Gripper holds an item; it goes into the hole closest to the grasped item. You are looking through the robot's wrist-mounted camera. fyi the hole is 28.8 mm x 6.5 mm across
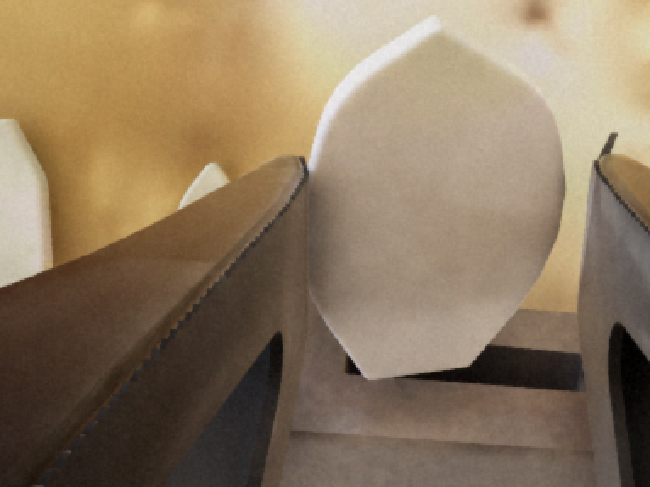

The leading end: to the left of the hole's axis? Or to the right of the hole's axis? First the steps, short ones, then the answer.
Leading end at (413, 368), hole at (467, 362)
Gap along the axis ≈ 3.9 mm
Pushed straight in, it lands at (410, 394)
Its miss has a component of 52.1 px to the left
Scale that way ≈ 8.78 px/mm
Offset = 52.1 / 8.78 = 5.9 mm
Answer: left

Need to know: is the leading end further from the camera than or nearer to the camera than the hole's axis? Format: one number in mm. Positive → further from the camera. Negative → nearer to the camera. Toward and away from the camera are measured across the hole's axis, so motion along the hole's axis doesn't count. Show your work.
Leading end at (413, 368), hole at (467, 362)
Gap along the axis ≈ 3.9 mm
Pushed straight in, it lands at (410, 394)
Its miss has a component of 38.1 px nearer to the camera
Scale that way ≈ 6.44 px/mm
Offset = 38.1 / 6.44 = 5.9 mm
Answer: -5.9

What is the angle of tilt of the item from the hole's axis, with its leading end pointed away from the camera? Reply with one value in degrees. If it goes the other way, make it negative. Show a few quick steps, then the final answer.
If it were straight, the item would be seen about 46° from end-on
It's seen about 46° from end-on
Its rear end leans 46 - 46 = 0°
Answer: 0

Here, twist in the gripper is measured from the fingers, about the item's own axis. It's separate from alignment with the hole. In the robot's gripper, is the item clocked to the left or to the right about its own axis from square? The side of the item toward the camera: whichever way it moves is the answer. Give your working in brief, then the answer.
Across its leading end, its midline runs from (357, 371) to (467, 365)
Square in the fingers, that would run from (358, 364) to (468, 372)
So it's rolled about 10° to the right
Answer: right

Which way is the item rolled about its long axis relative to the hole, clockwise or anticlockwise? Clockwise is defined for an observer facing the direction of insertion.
anticlockwise

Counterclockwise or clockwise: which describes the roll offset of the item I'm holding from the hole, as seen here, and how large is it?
Counterclockwise, 10°.

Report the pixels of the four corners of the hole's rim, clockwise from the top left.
(346, 333), (585, 352), (591, 392), (339, 373)

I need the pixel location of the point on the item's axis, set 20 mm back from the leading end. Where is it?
(430, 218)

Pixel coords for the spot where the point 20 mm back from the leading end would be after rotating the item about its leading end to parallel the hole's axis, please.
(430, 219)

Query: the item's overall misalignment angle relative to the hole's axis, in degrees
1
